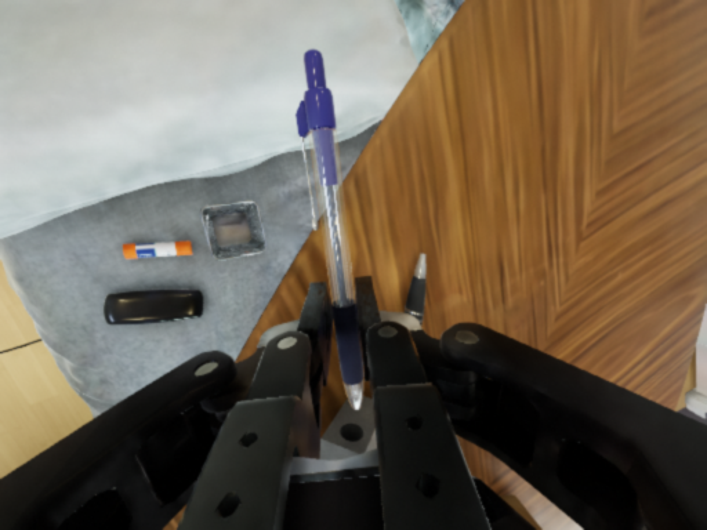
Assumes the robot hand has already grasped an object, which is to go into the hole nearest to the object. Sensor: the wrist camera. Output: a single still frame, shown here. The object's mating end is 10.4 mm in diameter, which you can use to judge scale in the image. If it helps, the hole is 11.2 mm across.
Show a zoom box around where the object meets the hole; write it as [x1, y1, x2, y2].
[300, 340, 440, 480]
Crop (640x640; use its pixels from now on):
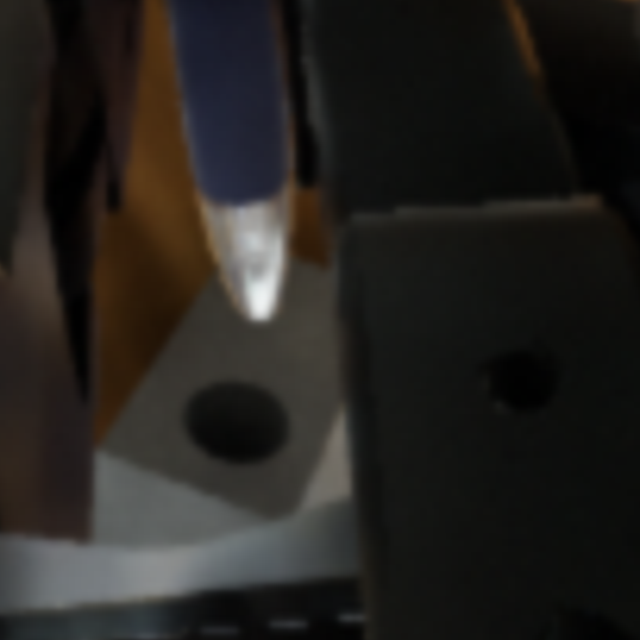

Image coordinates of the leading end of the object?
[259, 306]

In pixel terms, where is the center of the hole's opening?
[237, 420]

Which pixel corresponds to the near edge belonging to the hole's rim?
[233, 463]

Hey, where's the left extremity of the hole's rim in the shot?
[184, 413]

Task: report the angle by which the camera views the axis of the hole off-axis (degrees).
49°

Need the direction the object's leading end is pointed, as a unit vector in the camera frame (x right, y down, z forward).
[0.10, 0.94, 0.33]

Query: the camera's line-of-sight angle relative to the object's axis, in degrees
44°

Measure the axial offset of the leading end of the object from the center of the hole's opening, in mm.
11 mm

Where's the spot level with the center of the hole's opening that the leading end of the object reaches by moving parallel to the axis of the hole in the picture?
[249, 400]

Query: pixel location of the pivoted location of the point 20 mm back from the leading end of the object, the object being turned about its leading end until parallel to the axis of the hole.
[276, 131]

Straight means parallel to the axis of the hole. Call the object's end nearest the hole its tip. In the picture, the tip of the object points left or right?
right

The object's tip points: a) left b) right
b

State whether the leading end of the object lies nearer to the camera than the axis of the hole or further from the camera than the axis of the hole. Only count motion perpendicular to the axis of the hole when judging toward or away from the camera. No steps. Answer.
Further

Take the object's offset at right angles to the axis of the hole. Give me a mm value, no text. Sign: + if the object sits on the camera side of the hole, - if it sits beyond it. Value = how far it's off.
-3

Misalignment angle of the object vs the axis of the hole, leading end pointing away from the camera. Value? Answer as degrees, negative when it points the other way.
10

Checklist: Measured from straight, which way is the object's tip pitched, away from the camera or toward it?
The tip is pitched 10° away from the camera.

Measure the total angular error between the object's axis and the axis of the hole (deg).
14°
